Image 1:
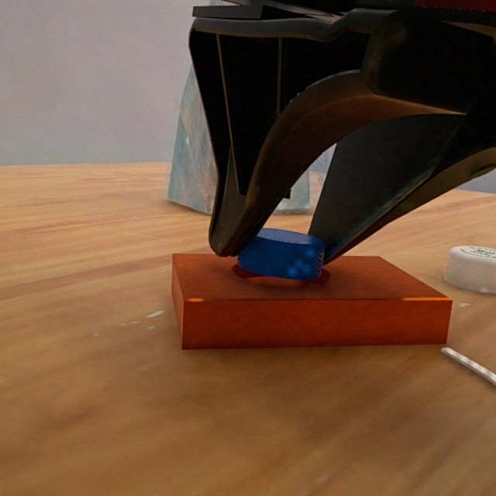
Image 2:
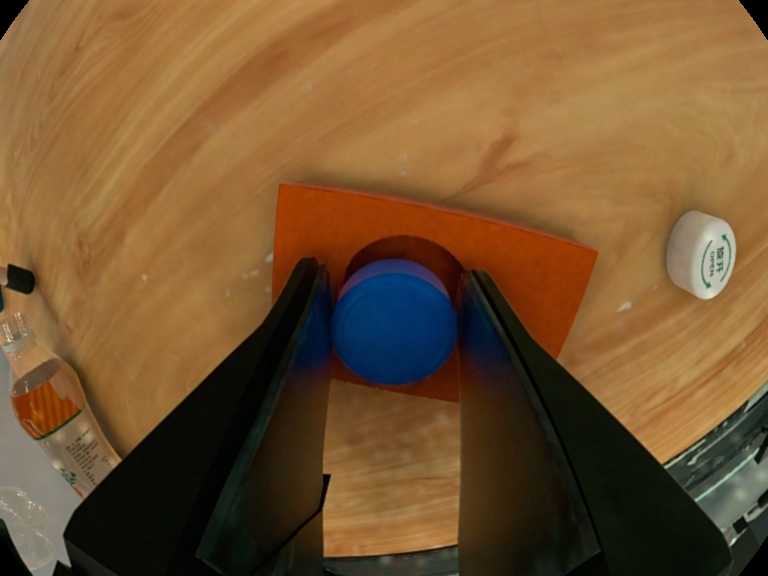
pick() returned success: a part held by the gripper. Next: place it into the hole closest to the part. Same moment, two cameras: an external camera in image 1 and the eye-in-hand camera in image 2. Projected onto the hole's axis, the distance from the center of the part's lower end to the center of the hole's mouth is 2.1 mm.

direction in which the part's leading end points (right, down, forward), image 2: [0.03, -0.35, 0.93]
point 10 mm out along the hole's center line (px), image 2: [401, 319]
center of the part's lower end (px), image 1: [278, 268]
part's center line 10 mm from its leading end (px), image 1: [282, 240]
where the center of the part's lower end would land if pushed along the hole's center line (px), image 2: [394, 311]
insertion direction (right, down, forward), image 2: [0.11, -0.36, 0.93]
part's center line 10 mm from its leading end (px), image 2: [394, 333]
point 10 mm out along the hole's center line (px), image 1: [283, 244]
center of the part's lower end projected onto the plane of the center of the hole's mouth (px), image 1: [278, 273]
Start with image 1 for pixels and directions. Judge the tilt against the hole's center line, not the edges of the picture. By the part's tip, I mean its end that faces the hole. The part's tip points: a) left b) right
a
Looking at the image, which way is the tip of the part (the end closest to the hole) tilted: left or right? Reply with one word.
left
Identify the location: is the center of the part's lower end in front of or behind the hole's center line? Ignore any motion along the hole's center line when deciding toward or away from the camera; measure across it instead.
in front
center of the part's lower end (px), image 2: [393, 314]
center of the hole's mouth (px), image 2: [404, 302]
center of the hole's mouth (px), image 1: [281, 271]
